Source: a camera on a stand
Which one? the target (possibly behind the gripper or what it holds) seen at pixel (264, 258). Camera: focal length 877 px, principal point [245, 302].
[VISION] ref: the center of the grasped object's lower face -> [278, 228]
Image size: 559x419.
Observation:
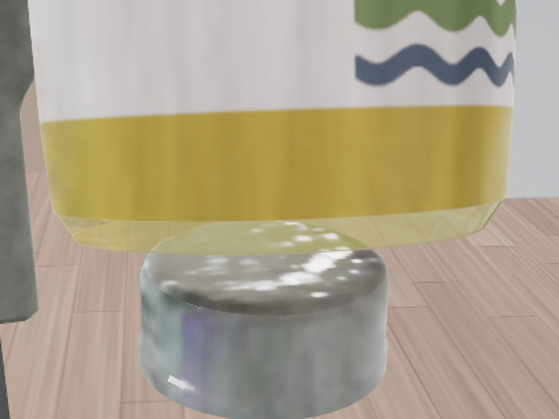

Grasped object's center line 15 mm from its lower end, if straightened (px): [281, 125]
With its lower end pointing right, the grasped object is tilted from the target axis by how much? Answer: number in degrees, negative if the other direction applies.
3
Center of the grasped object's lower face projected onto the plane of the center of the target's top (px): [276, 284]
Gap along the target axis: 0.90 cm
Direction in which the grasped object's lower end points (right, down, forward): [0.03, 0.98, 0.18]
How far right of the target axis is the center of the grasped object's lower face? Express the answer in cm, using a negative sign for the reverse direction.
0.19
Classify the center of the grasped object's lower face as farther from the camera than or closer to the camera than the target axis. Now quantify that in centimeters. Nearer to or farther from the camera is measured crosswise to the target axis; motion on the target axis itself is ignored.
1.00 cm closer
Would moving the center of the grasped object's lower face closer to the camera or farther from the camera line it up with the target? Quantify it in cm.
1.00 cm farther
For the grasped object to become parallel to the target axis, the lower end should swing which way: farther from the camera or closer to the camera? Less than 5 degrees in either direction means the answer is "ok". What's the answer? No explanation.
Farther
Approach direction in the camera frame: [-0.01, 0.90, 0.43]
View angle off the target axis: 68 degrees
